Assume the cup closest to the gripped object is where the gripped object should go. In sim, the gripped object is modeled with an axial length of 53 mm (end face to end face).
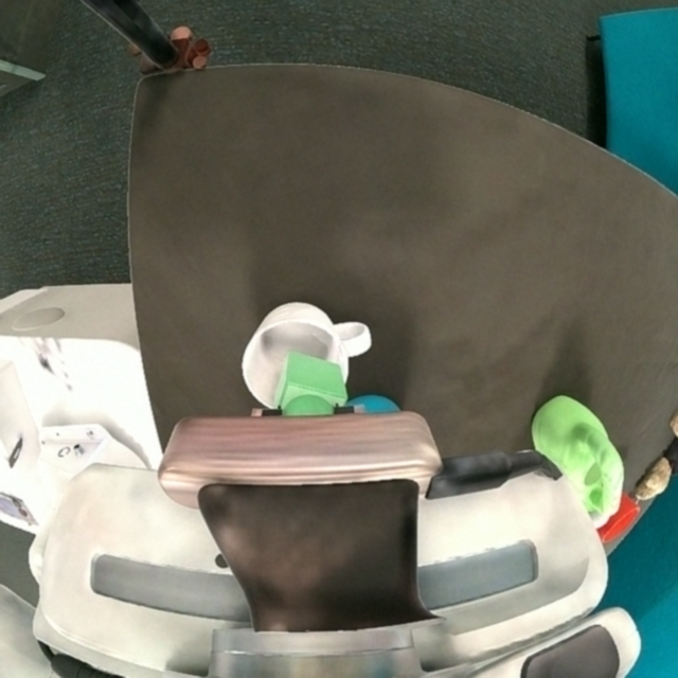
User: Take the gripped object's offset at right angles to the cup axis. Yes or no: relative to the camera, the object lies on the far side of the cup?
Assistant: Yes

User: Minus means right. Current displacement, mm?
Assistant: -6.7 mm

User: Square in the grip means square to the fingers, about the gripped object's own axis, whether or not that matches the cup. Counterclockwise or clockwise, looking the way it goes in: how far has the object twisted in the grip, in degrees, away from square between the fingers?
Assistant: clockwise, 20 degrees

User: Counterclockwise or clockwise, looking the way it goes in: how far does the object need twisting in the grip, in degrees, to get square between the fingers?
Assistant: counterclockwise, 20 degrees
